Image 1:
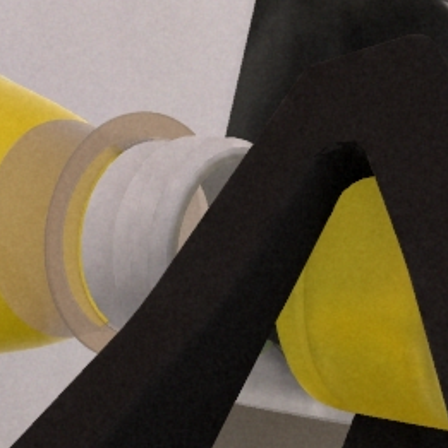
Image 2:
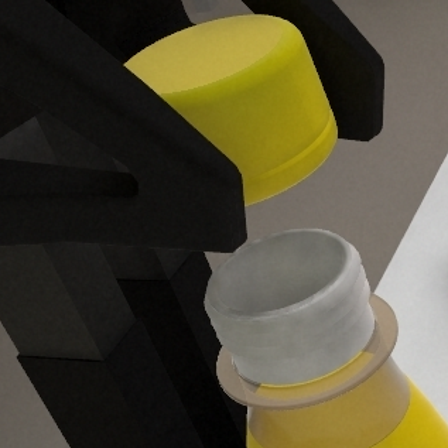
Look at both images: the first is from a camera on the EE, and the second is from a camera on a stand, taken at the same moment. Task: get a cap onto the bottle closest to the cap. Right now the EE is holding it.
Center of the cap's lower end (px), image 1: (359, 266)
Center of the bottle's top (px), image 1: (238, 249)
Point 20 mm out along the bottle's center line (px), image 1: (377, 266)
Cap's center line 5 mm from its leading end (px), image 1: (397, 272)
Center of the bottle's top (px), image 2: (278, 271)
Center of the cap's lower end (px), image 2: (243, 161)
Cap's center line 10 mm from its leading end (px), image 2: (220, 103)
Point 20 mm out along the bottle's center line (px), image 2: (238, 166)
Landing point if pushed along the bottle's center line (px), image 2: (281, 262)
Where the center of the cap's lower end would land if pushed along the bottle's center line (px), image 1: (224, 249)
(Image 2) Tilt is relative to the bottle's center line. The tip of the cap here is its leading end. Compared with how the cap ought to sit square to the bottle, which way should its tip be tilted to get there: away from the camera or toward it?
Away from the camera
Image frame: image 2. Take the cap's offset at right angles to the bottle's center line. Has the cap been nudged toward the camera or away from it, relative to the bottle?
Away from it
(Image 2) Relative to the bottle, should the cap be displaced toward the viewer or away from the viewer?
Toward the viewer
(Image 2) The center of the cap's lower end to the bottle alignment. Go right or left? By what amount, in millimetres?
Left, 0.9 mm
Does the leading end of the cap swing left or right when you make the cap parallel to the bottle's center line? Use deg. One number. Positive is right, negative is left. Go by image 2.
-0.5
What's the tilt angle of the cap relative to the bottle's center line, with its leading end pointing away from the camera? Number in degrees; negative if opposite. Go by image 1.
1.4
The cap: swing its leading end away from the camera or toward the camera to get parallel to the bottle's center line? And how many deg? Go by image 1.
Toward, 1.4 deg
